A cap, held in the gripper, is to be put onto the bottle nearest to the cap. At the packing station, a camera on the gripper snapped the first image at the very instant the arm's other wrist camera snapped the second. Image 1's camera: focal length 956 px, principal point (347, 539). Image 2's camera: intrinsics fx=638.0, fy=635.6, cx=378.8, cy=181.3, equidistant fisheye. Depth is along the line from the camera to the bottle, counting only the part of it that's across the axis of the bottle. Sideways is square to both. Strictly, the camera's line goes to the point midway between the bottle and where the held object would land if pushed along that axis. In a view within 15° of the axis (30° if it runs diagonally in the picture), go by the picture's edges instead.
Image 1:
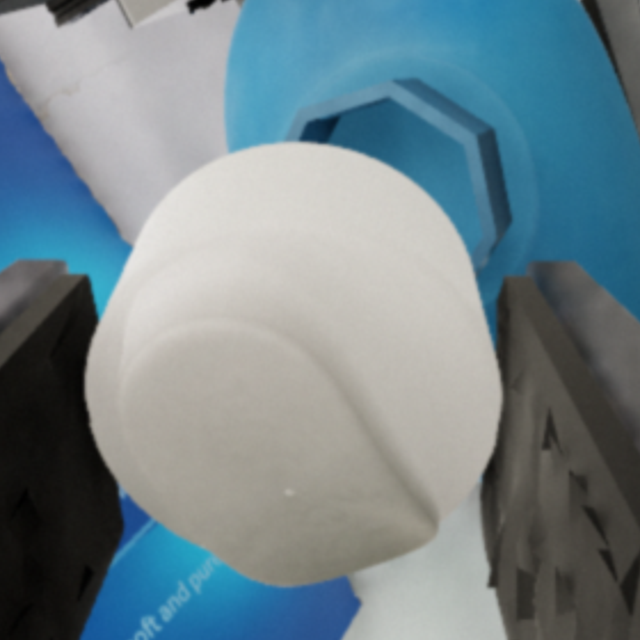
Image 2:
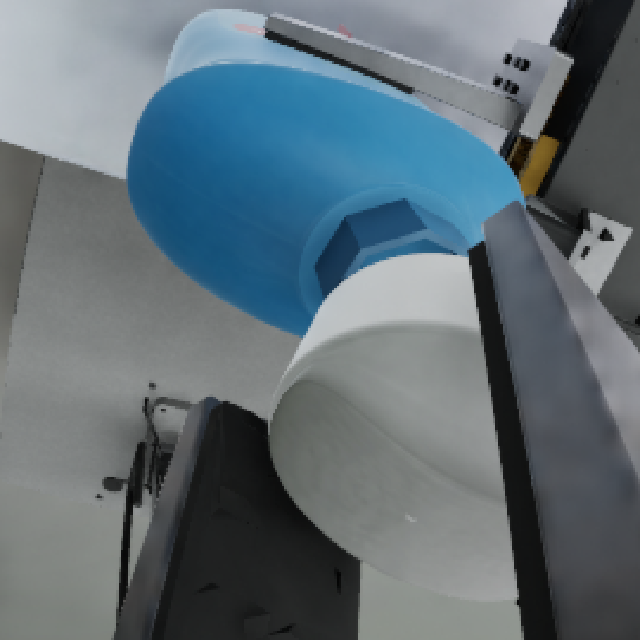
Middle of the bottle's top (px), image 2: (410, 306)
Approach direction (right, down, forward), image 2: [-0.23, -0.34, 0.91]
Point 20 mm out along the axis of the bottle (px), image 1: (316, 250)
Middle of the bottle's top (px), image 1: (374, 217)
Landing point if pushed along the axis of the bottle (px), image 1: (367, 272)
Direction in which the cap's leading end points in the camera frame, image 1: [0.01, -0.67, 0.74]
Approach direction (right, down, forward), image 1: [0.28, -0.43, 0.86]
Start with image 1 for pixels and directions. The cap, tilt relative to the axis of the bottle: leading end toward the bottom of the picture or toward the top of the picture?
Up
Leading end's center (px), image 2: (433, 369)
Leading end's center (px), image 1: (302, 320)
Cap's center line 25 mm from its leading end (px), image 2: (410, 524)
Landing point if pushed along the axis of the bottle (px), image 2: (389, 282)
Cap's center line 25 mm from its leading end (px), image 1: (288, 497)
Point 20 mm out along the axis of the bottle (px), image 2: (451, 383)
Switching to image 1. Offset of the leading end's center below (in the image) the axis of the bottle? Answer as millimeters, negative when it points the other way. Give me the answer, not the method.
6
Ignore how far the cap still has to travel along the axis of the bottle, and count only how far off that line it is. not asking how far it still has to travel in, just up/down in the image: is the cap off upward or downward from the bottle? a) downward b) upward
a
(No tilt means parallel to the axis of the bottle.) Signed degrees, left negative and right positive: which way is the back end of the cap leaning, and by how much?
+15°
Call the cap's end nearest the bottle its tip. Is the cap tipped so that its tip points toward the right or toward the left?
Its tip points toward the left.
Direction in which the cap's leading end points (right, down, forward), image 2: [0.15, -0.32, 0.93]
